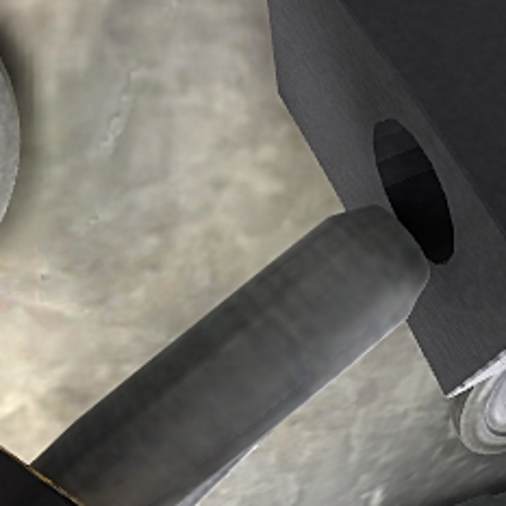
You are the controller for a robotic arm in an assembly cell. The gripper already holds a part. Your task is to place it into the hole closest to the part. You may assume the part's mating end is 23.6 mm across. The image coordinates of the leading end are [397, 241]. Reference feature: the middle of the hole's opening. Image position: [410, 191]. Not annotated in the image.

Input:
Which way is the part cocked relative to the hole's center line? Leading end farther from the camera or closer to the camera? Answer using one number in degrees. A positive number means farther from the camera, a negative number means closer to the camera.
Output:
1
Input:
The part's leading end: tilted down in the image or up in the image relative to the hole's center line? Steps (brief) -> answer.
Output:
Leading end at [397, 241]
50 mm back along its center line: [188, 413]
If it were straight, that would be at [150, 351]
The difference has a component of 71.3 px down in the image
At about 5.49 px/mm, that's 71.3 / 5.49 = 13.0 mm
Its back end leans asin(13.0 / 50) = 15° that way, so its leading end points up in the image
Answer: Up
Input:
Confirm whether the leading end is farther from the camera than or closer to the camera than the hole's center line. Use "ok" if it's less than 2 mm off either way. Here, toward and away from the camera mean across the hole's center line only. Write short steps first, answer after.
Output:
Leading end at [397, 241], hole at [410, 191]
Gap along the axis ≈ 4.9 mm
Pushed straight in, it lands at [419, 231]
Its miss has a component of 7.7 px farther from the camera
Scale that way ≈ 1.79 px/mm
Offset = 7.7 / 1.79 = 4.3 mm
Answer: Farther
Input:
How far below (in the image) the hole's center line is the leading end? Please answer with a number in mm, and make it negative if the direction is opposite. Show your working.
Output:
Leading end at [397, 241], hole at [410, 191]
Gap along the axis ≈ 4.9 mm
Pushed straight in, it lands at [419, 231]
Its miss has a component of 40.0 px down in the image
Scale that way ≈ 5.39 px/mm
Offset = 40.0 / 5.39 = 7.4 mm
Answer: 7.4
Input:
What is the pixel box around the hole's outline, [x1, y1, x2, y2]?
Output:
[373, 117, 453, 264]
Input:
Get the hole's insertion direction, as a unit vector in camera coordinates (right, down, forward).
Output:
[0.91, -0.41, 0.06]
